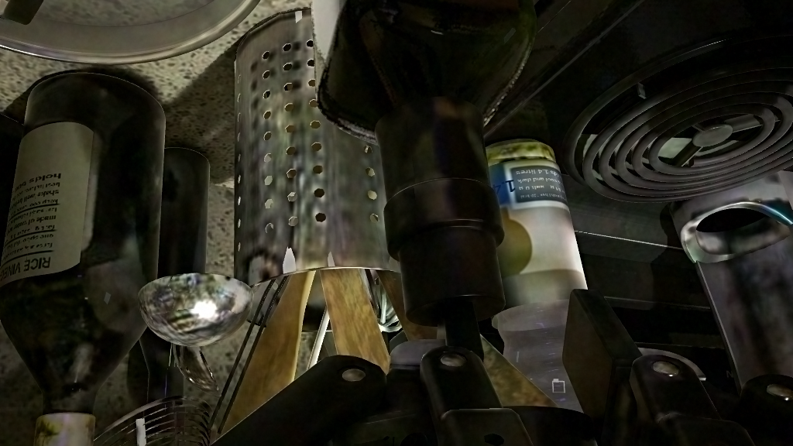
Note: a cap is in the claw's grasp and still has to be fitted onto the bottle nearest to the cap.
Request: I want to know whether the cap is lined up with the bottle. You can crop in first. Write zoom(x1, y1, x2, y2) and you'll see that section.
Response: zoom(340, 136, 650, 446)
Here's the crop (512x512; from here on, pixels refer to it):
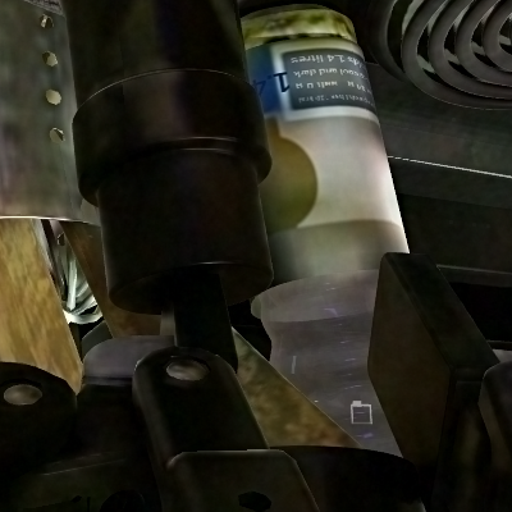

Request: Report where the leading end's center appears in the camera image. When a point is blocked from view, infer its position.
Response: (307, 467)

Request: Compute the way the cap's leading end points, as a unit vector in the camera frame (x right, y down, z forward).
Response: [0.04, -0.89, 0.46]

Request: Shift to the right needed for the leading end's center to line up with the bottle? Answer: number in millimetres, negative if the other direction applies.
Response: -12.3

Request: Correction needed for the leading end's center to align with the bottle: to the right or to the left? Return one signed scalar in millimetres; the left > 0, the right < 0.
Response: 12.3

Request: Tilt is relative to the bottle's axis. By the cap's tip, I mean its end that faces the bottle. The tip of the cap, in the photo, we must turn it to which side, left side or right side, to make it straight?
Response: left

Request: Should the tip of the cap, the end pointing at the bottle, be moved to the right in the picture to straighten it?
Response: No

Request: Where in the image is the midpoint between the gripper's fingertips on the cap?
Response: (289, 303)

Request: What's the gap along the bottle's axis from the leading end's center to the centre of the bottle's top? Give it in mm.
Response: 26.5 mm

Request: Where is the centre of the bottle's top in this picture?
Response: (191, 291)

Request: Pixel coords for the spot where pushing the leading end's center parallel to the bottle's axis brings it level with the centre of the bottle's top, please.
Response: (275, 284)

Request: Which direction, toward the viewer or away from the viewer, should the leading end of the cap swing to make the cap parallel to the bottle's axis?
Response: toward

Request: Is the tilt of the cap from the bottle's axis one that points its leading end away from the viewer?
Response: yes

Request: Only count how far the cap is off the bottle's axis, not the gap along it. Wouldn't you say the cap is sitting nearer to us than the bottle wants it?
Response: No

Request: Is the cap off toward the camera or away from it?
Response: away
